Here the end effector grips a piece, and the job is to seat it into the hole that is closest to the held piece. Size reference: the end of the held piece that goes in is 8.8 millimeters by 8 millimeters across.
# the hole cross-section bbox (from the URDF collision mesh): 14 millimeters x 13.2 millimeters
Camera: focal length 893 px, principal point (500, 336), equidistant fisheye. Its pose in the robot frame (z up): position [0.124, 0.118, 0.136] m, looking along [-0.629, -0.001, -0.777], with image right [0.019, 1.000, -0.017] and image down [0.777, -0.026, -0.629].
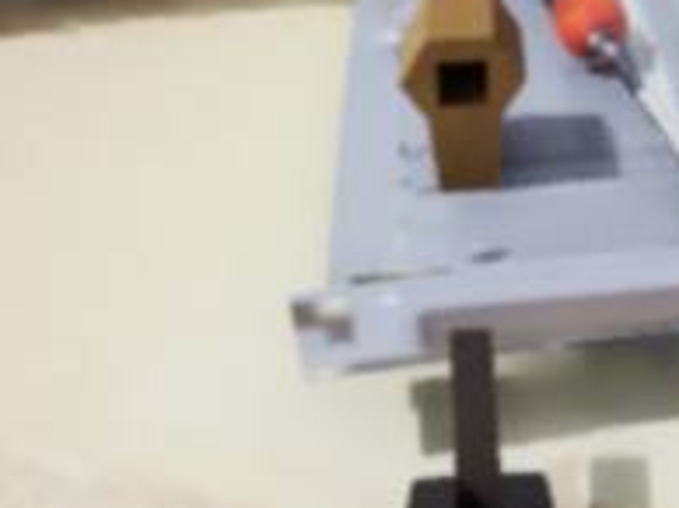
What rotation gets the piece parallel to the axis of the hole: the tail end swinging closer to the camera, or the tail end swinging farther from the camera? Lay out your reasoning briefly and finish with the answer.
Leading end at (471, 340)
20 mm back along its center line: (475, 437)
If it were straight, that would be at (472, 429)
The difference has a component of 9.7 px farther from the camera
At about 3.06 px/mm, that's 9.7 / 3.06 = 3.2 mm
Its tail end leans asin(3.2 / 20) = 9° that way, so its leading end points closer to the camera
Final answer: Closer

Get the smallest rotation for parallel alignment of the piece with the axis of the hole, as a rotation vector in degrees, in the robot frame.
[0, -9, -1]

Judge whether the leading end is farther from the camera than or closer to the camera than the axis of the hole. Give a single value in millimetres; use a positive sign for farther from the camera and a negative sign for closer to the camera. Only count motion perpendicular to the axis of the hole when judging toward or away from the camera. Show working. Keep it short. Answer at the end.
Leading end at (471, 340), hole at (462, 84)
Gap along the axis ≈ 86.2 mm
Pushed straight in, it lands at (469, 78)
Its miss has a component of 5.8 px closer to the camera
Scale that way ≈ 3.16 px/mm
Offset = 5.8 / 3.16 = 1.8 mm
Final answer: -1.8

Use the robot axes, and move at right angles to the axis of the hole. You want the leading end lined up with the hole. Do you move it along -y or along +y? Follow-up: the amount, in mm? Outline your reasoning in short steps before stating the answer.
Move right ≈ -1.8 mm, along [-0.01, 1.00, -0.04]
Move farther from the camera ≈ 1.8 mm, along [0.00, -0.04, -1.00]
y: -1.8 × 1.0 + 1.8 × -0.04 = -1.9 mm
Final answer: -y, 1.9 mm

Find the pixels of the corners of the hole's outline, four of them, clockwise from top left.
(434, 62), (486, 60), (488, 104), (438, 106)

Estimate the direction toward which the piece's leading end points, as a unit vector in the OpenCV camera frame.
[-0.05, -0.87, 0.50]

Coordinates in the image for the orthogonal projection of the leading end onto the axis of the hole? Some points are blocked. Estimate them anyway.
(461, 346)
